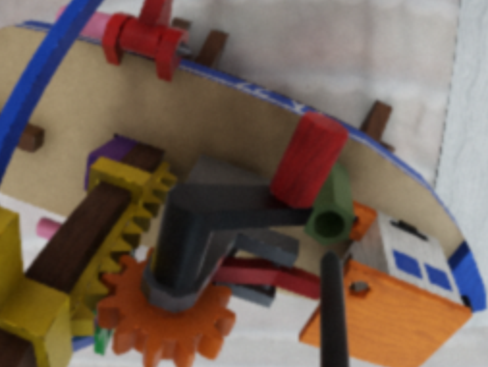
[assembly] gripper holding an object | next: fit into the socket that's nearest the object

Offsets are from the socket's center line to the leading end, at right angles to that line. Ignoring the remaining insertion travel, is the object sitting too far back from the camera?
Yes.
